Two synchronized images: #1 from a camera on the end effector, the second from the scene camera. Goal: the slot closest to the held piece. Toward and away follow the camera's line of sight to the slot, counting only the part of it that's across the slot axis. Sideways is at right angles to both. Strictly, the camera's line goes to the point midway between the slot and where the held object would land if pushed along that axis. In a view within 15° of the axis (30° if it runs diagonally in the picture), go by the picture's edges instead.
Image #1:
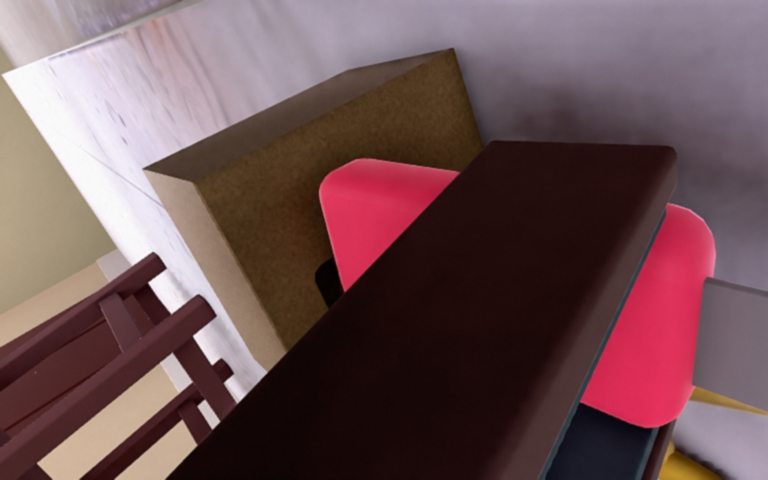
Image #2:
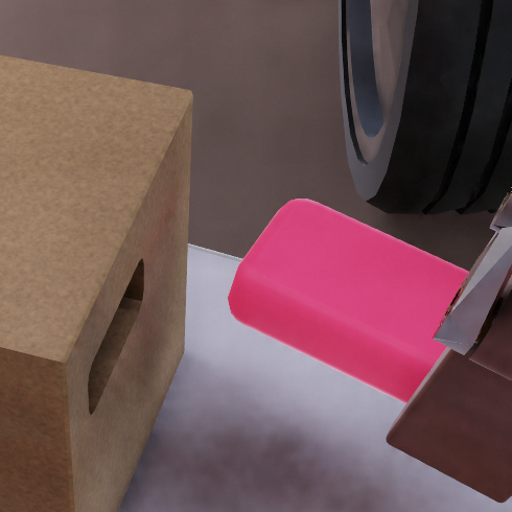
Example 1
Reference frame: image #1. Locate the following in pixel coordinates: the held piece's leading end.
x=347, y=230
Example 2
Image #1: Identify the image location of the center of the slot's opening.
x=357, y=308
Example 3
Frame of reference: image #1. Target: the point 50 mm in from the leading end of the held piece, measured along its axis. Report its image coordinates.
x=625, y=311
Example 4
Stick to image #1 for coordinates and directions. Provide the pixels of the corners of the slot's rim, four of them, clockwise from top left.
x=310, y=271, x=355, y=241, x=399, y=340, x=359, y=372
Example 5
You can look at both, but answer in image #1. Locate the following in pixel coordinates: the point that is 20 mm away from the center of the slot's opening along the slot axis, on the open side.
x=409, y=335
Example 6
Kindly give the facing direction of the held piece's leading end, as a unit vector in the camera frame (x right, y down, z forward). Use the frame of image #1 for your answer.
[-0.71, -0.21, 0.67]
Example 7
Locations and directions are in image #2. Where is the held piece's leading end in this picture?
x=254, y=249
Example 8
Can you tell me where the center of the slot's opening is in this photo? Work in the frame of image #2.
x=117, y=335
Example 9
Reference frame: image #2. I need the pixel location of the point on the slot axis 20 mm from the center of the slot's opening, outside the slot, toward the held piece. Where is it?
x=234, y=363
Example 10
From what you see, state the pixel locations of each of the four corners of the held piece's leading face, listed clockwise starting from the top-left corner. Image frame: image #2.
x=289, y=190, x=273, y=233, x=218, y=310, x=233, y=268
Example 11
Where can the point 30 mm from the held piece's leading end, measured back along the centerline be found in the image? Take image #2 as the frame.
x=416, y=326
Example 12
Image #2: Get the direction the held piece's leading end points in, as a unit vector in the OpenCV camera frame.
[-0.85, -0.45, 0.26]
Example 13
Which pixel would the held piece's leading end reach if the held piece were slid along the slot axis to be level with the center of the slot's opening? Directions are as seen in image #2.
x=162, y=230
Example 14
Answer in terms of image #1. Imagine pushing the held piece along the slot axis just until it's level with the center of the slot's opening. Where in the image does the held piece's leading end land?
x=308, y=219
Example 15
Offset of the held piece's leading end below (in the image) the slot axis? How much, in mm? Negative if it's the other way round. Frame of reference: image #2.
-19
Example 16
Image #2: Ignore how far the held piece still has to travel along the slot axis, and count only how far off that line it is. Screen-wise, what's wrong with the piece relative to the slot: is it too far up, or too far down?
It's too far up on the screen.
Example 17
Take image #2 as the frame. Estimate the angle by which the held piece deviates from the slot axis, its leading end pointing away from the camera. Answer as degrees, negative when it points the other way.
-1
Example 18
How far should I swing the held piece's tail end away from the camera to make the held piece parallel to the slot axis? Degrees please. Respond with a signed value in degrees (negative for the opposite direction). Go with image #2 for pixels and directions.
-1
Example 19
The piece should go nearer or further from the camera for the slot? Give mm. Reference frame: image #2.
Nearer, 15 mm.
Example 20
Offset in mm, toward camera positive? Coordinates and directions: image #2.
-15 mm
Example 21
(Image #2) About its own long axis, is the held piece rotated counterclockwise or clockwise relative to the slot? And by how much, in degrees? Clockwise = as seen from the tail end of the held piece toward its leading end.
Clockwise, 6°
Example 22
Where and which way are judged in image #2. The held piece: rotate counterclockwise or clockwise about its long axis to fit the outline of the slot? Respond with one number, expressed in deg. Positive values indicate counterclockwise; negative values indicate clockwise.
+6
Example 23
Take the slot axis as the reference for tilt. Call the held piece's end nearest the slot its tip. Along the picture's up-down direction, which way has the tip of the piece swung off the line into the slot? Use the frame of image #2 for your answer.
Upward
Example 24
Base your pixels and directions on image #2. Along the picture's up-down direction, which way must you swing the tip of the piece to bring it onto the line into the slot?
Downward
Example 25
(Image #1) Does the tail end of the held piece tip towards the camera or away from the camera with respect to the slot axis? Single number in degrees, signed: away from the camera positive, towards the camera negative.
+13
